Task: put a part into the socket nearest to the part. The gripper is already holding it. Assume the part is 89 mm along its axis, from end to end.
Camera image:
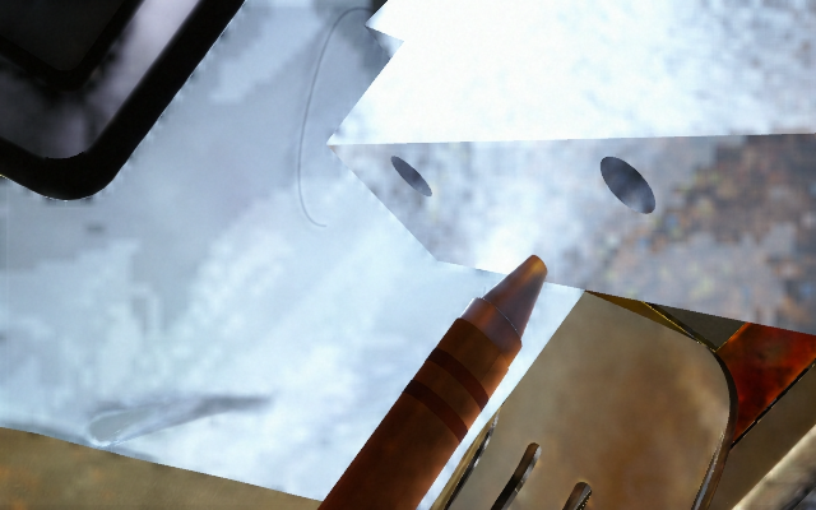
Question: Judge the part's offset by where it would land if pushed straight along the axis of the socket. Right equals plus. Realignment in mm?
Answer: 5 mm

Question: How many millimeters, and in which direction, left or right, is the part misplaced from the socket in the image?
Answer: 5 mm, left

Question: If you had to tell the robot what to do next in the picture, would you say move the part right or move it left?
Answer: I'd say move it right.

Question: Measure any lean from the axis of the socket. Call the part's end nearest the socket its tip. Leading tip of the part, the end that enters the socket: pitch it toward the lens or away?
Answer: Toward the lens

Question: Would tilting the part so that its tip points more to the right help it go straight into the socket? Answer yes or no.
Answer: no

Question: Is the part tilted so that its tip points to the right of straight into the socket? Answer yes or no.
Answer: yes

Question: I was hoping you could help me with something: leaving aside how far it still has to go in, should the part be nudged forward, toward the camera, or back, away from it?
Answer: back

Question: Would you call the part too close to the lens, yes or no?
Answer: Yes
